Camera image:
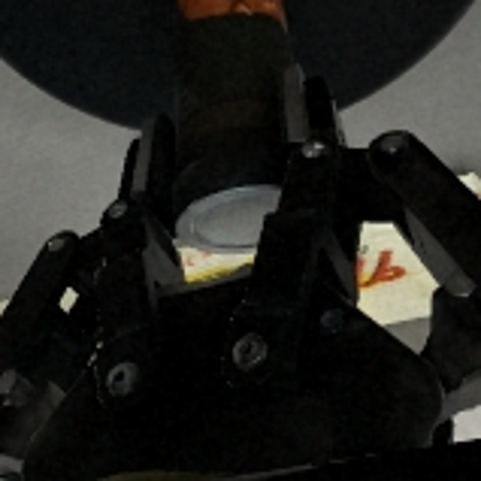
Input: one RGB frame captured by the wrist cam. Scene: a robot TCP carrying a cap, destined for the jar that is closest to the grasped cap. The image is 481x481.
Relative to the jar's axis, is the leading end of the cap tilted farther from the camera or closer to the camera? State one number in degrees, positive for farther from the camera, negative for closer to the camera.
-5
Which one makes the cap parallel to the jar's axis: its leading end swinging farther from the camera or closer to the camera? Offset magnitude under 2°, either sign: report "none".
farther
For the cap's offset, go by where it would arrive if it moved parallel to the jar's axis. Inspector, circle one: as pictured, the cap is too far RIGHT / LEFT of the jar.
Left
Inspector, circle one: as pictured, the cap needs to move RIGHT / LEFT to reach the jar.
Right
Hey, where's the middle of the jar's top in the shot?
(244, 169)
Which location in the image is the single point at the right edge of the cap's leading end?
(310, 175)
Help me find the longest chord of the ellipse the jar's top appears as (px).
134 px
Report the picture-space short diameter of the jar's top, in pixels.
80 px
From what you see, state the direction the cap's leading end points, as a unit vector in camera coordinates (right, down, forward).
[-0.12, -0.87, 0.48]
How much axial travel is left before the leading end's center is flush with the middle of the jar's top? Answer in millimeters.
6.9 mm
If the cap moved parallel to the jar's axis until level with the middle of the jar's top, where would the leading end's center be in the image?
(239, 166)
